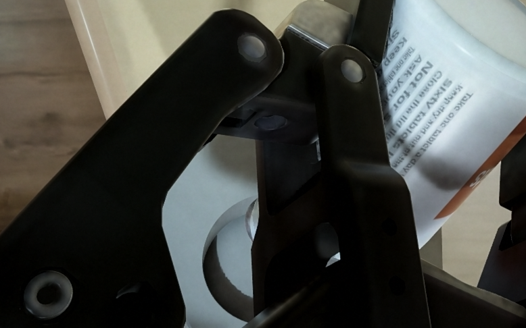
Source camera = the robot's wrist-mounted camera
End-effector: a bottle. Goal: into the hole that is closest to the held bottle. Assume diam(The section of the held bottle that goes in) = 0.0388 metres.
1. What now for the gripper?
Swing the bottle's tail end 15° left and 26° toward the camera, pivoting on its leading end. Shift the bottle 8 mm left. Then guide it straight in.
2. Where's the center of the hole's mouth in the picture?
(272, 255)
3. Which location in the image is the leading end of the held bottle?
(306, 240)
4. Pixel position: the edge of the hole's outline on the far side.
(292, 196)
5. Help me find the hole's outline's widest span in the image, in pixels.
137
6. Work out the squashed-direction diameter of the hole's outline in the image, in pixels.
131
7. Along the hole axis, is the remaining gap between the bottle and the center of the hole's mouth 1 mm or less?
no
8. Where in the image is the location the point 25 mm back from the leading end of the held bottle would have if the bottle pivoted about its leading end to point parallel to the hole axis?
(319, 206)
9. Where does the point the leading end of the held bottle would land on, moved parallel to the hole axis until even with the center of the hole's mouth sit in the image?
(297, 263)
